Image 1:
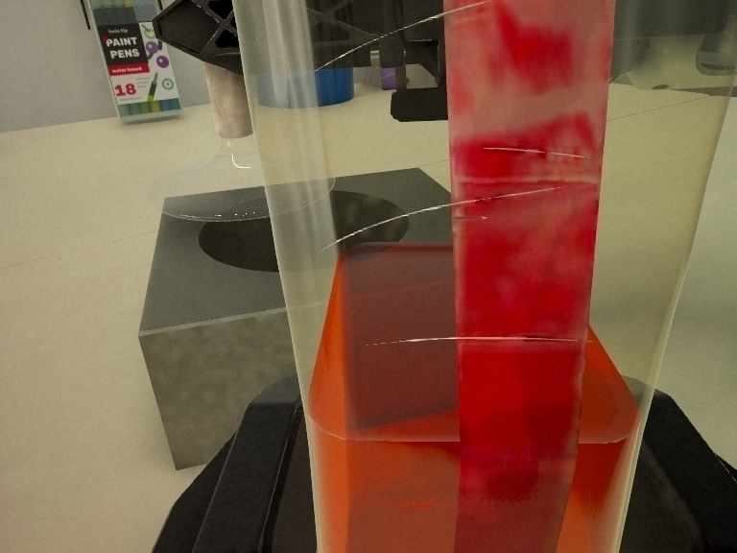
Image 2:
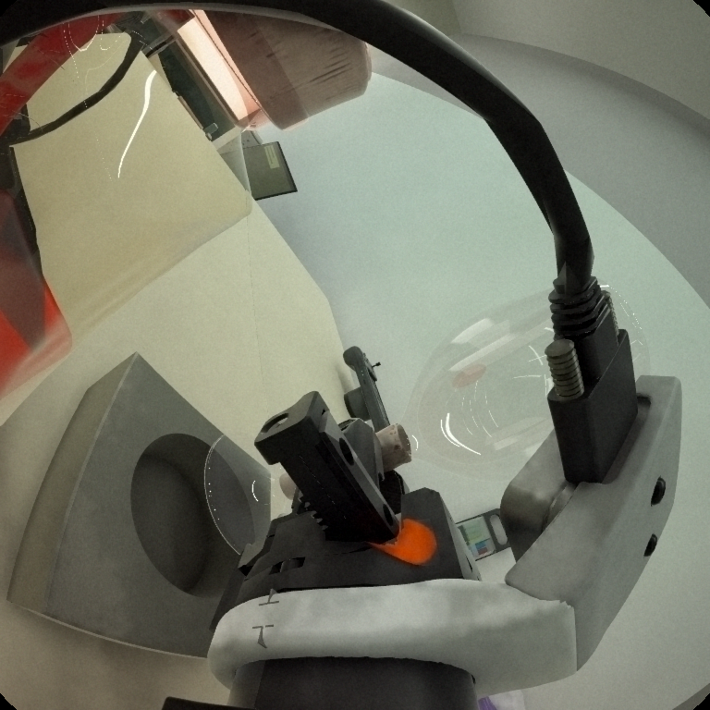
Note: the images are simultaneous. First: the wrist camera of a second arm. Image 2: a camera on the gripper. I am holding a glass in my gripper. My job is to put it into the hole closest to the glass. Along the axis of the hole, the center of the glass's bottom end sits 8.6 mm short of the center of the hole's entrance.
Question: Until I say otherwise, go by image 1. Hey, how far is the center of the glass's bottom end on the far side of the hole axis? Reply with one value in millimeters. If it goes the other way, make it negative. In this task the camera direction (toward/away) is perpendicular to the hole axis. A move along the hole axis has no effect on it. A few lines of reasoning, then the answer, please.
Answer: Image 1: leading end at x=244, y=185, hole at x=305, y=224
Image 2: leading end at x=255, y=497, hole at x=201, y=513
Let g be the gap along the axis, d the offset away from image 1's camera, and s the offset to the right in image 1
s ≈ -20.0 mm
In image 1 it looks 16.6 mm out along the axis: 0.93 g + 0.37 d + 0.02 s = 16.6
In image 2 it looks -0.3 mm across the axis (down is positive): 0.63 d + 0.78 s = -0.3
Solving: g = 8.6 mm, d = 24.3 mm
Answer: 24.3
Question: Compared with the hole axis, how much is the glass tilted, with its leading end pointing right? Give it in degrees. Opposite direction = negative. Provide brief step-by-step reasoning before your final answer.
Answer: Leading end at x=244, y=185
30 mm back along its center line: x=232, y=103
If it were straight, that would be at x=231, y=103
The difference has a component of 1.2 px right
At about 2.92 px/mm, that's 1.2 / 2.92 = 0.4 mm
Its rear end leans asin(0.4 / 30) = 1° that way, so its leading end points left
Answer: -1
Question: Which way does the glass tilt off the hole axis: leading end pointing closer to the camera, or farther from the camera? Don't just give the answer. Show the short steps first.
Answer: If it were straight, the glass would be seen about 73° from end-on
It's seen about 71° from end-on
Its rear end leans 73 - 71 = 2° closer to the camera, so its leading end points farther from the camera
Answer: Farther
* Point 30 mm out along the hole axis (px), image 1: x=296, y=138
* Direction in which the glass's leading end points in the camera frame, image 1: [0.02, 0.87, 0.49]
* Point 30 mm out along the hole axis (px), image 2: x=256, y=498
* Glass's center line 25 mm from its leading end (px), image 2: x=297, y=483
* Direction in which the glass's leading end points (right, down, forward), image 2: [-0.88, 0.43, 0.19]
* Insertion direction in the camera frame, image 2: [-0.90, 0.42, 0.16]
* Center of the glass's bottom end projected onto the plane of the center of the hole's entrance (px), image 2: x=242, y=501
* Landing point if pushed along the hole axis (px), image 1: x=247, y=206
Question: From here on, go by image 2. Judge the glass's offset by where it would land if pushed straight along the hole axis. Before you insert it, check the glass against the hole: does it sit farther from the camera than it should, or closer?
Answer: Farther
